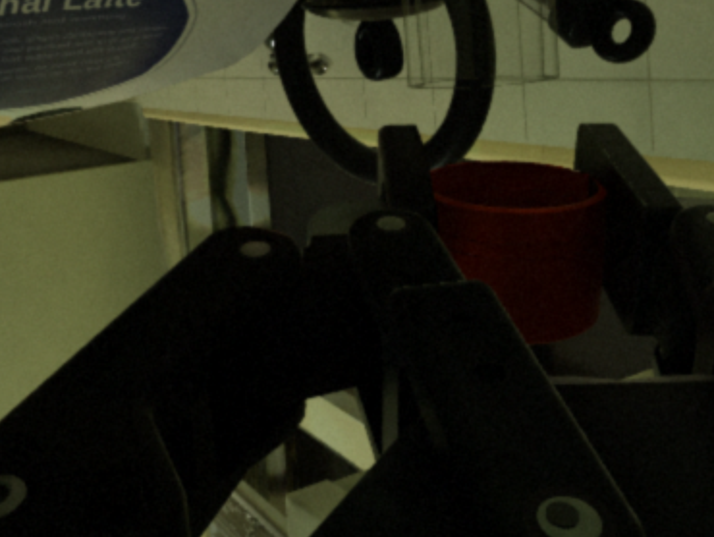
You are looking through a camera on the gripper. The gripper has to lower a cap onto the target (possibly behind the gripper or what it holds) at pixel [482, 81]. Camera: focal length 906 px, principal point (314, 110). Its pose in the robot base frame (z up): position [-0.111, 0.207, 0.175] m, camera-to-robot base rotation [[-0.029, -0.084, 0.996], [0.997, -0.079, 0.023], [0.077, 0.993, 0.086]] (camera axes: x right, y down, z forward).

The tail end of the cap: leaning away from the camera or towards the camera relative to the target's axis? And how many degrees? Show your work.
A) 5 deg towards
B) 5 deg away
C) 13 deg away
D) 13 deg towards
Leading end at (510, 182)
20 mm back along its center line: (507, 293)
If it were straight, that would be at (516, 297)
The difference has a component of 3.3 px away from the camera
At about 1.73 px/mm, that's 3.3 / 1.73 = 1.9 mm
Its tail end leans asin(1.9 / 20) = 5° that way, so its leading end points towards the camera
So: B
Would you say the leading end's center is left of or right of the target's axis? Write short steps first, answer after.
Leading end at (510, 182), target at (482, 81)
Gap along the axis ≈ 17.3 mm
Pushed straight on, it lands at (504, 82)
Its miss has a component of 21.3 px right
Scale that way ≈ 5.93 px/mm
Offset = 21.3 / 5.93 = 3.6 mm
So: Right
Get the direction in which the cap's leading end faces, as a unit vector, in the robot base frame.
[-0.11, 0.06, -0.99]
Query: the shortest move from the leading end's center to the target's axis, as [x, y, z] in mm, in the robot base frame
[5.2, -2.5, 0.0]
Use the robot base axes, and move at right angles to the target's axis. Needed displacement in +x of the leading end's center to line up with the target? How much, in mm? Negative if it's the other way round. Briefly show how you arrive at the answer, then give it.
Move right ≈ -3.6 mm, along [-0.22, 0.98, 0.00]
Move away from the camera ≈ 4.5 mm, along [0.98, 0.22, 0.00]
x: -3.6 × -0.22 + 4.5 × 0.98 = 5.2 mm
So: 5.2
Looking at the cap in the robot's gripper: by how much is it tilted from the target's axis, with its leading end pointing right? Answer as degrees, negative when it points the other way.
4
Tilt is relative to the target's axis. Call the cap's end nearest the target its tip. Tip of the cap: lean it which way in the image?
Left
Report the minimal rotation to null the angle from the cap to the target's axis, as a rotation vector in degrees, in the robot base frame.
[-3, -6, 0]
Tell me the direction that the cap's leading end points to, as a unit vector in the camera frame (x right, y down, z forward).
[-0.02, -0.98, -0.19]
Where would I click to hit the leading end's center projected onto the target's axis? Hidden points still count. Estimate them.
(488, 179)
